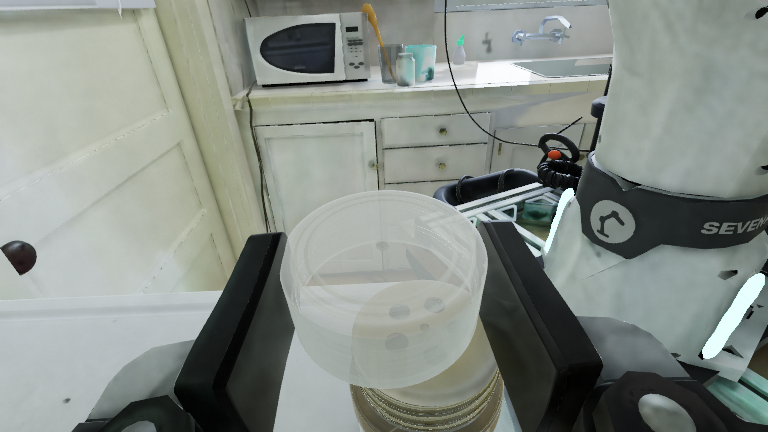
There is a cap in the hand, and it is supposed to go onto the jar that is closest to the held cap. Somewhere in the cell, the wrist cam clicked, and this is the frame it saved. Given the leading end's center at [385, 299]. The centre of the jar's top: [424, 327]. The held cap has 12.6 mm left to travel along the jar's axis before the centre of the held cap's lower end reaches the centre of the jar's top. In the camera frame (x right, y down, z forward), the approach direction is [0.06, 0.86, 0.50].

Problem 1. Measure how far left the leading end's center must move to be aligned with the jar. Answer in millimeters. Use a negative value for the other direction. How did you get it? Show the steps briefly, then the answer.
Leading end at [385, 299], jar at [424, 327]
Gap along the axis ≈ 12.6 mm
Pushed straight on, it lands at [388, 334]
Its miss has a component of 37.1 px left
Scale that way ≈ 3.78 px/mm
Offset = 37.1 / 3.78 = 9.8 mm
Answer: -9.8
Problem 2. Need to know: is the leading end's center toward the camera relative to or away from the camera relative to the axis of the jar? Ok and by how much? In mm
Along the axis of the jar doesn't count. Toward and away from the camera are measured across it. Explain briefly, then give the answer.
Leading end at [385, 299], jar at [424, 327]
Gap along the axis ≈ 12.6 mm
Pushed straight on, it lands at [388, 334]
Its miss has a component of 7.1 px toward the camera
Scale that way ≈ 2.99 px/mm
Offset = 7.1 / 2.99 = 2.4 mm
Answer: 2.4 mm toward
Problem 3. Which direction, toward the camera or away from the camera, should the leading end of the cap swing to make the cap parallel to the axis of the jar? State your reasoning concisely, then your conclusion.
Leading end at [385, 299]
10 mm back along its center line: [383, 270]
If it were straight, that would be at [383, 266]
The difference has a component of 3.4 px toward the camera
At about 2.78 px/mm, that's 3.4 / 2.78 = 1.2 mm
Its rear end leans asin(1.2 / 10) = 7° that way, so its leading end points away from the camera
Answer: toward
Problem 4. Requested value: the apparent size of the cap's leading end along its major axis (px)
183
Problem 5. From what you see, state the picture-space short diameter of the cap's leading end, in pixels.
148
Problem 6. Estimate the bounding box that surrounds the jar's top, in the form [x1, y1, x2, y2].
[351, 278, 502, 396]
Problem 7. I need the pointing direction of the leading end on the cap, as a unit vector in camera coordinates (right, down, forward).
[0.03, 0.80, 0.60]
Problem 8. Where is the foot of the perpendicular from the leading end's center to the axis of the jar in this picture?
[425, 291]
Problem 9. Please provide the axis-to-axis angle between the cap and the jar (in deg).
7
